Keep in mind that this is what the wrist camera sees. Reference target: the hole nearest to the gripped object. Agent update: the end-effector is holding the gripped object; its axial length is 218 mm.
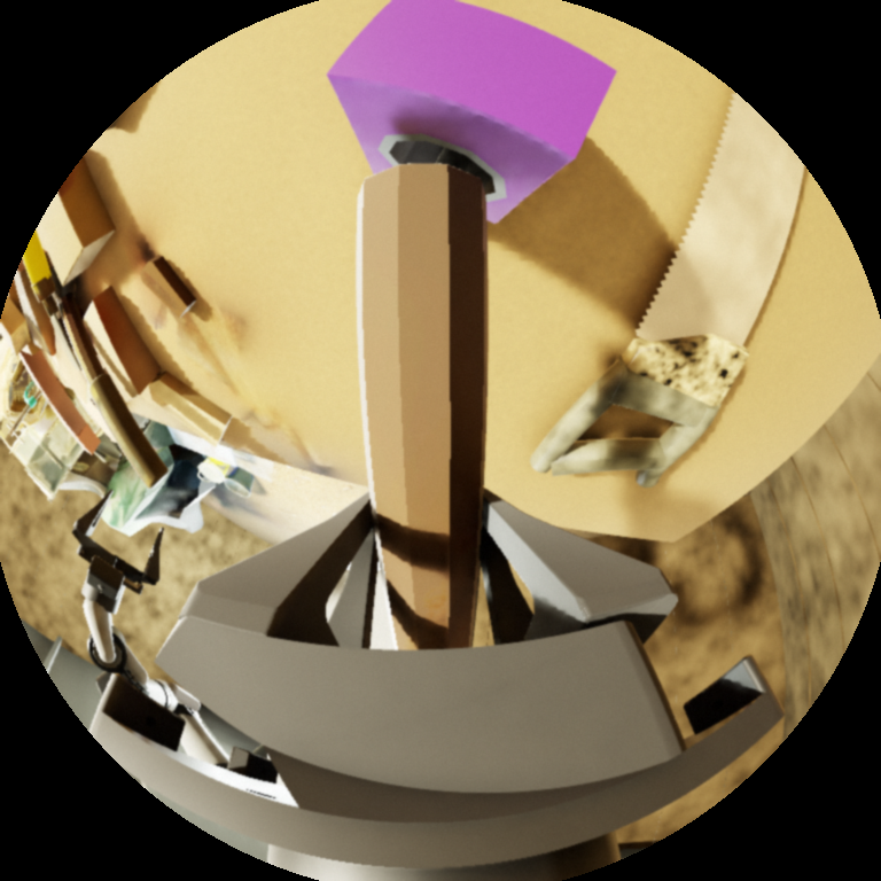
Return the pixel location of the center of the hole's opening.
(442, 169)
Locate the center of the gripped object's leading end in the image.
(422, 191)
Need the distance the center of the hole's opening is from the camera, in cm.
11.5 cm
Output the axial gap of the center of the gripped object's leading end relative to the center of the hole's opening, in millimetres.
14.6
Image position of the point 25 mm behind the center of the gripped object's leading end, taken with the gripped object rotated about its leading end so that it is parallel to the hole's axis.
(386, 267)
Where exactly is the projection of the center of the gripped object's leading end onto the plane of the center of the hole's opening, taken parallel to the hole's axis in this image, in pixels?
(442, 152)
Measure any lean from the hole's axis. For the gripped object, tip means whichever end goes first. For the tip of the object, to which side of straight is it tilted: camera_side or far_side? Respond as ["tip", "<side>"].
["tip", "far_side"]
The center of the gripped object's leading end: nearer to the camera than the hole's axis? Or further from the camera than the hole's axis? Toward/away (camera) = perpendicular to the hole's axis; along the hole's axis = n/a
Nearer
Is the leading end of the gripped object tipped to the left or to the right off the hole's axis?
Left
